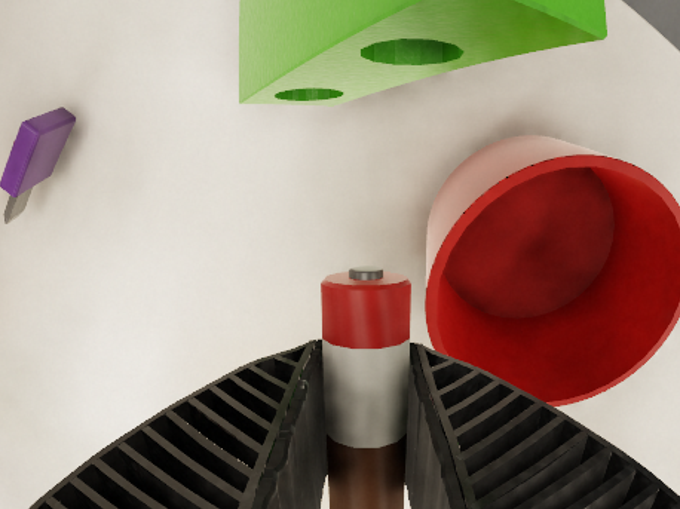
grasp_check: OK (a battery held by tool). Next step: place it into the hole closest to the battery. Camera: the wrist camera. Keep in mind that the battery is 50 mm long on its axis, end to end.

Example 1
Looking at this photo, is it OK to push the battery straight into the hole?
No. Move the battery 7.7 mm right and 4.2 mm farther from the camera. Then guide it straight in.
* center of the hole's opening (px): (411,53)
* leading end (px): (365,268)
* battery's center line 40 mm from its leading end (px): (366,483)
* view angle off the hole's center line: 74°
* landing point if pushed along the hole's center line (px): (362,46)
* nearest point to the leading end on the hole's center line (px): (413,263)
